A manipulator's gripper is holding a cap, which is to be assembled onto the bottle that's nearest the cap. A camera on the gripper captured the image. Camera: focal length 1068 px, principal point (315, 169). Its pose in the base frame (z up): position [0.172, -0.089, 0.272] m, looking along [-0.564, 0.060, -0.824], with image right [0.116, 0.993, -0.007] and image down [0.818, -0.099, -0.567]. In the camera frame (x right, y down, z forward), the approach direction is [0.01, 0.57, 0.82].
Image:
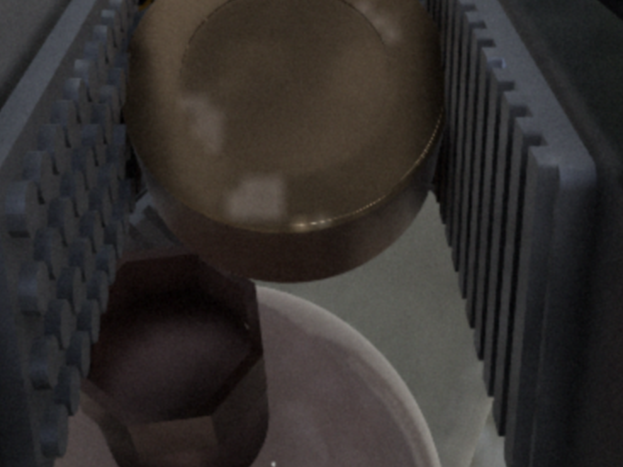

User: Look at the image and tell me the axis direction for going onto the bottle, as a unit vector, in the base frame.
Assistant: [0.00, 0.00, -1.00]
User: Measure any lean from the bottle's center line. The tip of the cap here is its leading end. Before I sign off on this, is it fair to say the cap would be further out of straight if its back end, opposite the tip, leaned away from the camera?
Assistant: No
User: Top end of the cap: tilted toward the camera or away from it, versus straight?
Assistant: Toward
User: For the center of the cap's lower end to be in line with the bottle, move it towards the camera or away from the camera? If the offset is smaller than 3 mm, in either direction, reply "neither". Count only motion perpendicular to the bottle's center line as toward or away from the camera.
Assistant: towards
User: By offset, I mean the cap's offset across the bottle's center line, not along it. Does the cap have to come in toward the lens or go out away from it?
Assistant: in
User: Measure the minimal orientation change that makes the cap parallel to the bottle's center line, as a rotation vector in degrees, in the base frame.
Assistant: [-1, -10, 0]
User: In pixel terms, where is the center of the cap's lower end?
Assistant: (289, 146)
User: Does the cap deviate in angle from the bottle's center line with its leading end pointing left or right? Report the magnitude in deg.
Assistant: right, 2 degrees
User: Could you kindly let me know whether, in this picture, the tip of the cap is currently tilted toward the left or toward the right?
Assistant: The tip is tilted toward the right.
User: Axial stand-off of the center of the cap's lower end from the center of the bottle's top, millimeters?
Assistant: 25.4 mm
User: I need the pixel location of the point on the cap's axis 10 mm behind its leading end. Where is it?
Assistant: (286, 98)
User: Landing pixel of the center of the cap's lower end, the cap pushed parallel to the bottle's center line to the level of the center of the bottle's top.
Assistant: (295, 270)
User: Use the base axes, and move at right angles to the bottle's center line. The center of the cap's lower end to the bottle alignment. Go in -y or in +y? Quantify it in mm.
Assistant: -y, 15.8 mm
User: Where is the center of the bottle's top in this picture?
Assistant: (164, 329)
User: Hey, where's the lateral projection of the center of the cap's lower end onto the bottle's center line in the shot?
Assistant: (131, 211)
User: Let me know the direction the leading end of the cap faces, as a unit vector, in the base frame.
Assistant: [-0.17, 0.02, -0.98]
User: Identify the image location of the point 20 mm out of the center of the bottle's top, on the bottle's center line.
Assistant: (139, 240)
